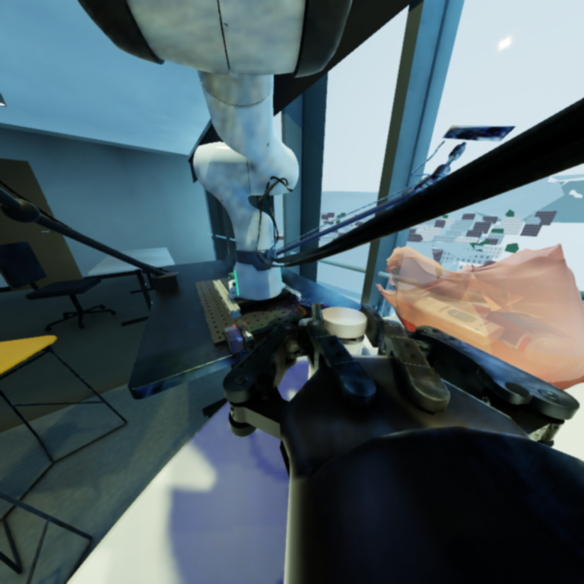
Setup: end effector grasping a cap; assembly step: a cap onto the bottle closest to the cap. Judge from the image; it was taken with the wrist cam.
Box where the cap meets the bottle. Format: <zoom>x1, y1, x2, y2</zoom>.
<zoom>290, 270, 390, 370</zoom>
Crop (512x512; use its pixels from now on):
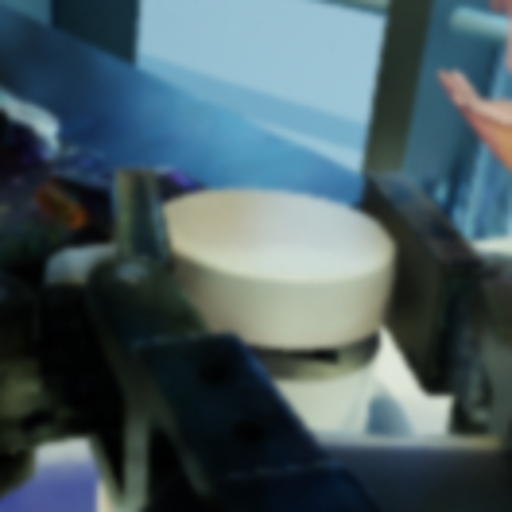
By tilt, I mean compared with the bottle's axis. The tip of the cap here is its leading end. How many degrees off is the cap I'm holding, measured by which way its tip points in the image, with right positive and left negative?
3°
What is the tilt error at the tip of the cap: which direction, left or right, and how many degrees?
Right, 3°
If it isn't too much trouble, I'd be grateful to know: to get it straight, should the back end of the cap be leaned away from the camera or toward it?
Toward
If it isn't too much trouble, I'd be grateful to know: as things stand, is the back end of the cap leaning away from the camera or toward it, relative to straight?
Away
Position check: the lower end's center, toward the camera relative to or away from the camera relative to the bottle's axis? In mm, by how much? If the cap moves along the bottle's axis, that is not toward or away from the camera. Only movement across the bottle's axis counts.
Away, 0.3 mm
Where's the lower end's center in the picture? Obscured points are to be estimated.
[264, 293]
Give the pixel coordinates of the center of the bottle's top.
[274, 316]
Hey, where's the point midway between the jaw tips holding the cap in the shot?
[252, 218]
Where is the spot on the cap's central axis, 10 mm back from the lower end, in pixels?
[268, 238]
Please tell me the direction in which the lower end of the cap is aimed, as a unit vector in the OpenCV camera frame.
[0.00, 0.97, 0.25]
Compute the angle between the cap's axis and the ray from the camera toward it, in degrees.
65°
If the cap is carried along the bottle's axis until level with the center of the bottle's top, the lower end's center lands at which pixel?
[262, 312]
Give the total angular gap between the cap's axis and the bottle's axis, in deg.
8°
